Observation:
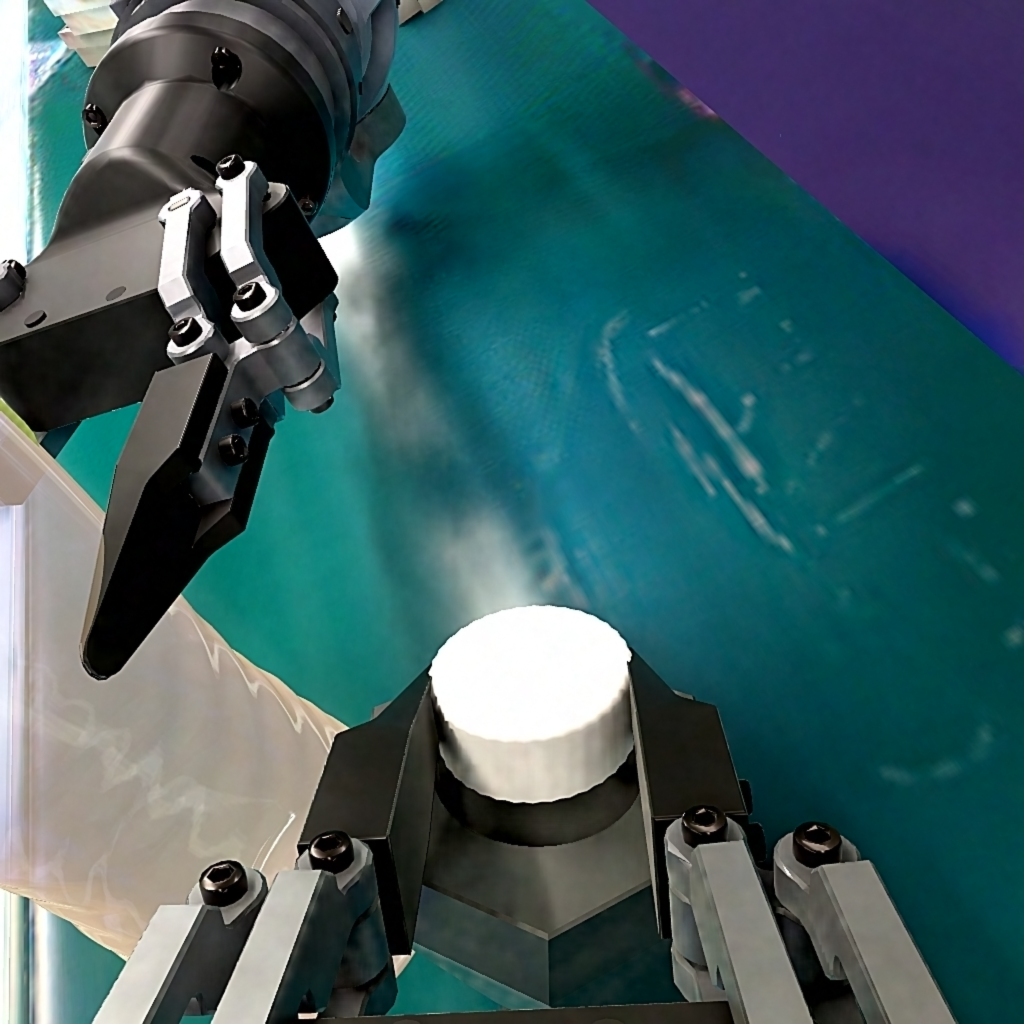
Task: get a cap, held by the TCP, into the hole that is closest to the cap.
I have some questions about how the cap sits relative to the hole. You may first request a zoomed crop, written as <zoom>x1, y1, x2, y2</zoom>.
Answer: <zoom>350, 530, 720, 900</zoom>
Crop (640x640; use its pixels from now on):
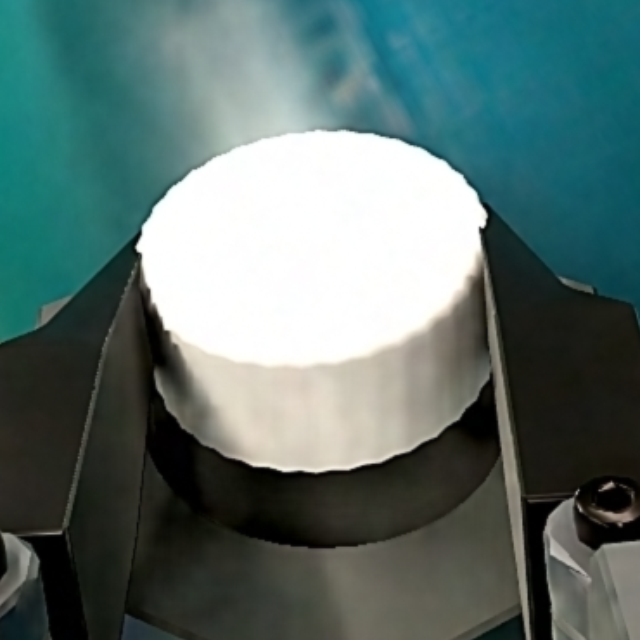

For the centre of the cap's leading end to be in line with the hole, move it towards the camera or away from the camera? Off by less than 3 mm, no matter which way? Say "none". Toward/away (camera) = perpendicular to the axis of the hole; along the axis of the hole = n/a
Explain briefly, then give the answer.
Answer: Leading end at [324, 342], hole at [324, 407]
Gap along the axis ≈ 7.5 mm
Pushed straight in, it lands at [325, 395]
Its miss has a component of 12.3 px away from the camera
Scale that way ≈ 6.48 px/mm
Offset = 12.3 / 6.48 = 1.9 mm
Answer: none

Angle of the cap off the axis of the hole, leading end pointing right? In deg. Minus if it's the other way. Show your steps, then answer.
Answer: Leading end at [324, 342]
10 mm back along its center line: [315, 271]
If it were straight, that would be at [322, 268]
The difference has a component of 7.9 px left
At about 9.63 px/mm, that's 7.9 / 9.63 = 0.8 mm
Its back end leans asin(0.8 / 10) = 5° that way, so its leading end points right
Answer: +5

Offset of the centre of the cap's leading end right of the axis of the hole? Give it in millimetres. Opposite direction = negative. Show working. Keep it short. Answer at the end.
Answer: Leading end at [324, 342], hole at [324, 407]
Gap along the axis ≈ 7.5 mm
Pushed straight in, it lands at [325, 395]
Its miss has a component of 1.1 px right
Scale that way ≈ 9.25 px/mm
Offset = 1.1 / 9.25 = 0.1 mm
Answer: +0.1

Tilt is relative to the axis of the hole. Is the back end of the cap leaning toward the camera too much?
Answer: Yes

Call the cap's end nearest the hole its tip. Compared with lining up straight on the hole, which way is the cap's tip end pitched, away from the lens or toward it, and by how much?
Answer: Away from the lens, 2°
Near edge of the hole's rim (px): [327, 548]
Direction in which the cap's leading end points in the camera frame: [0.11, 0.85, 0.51]
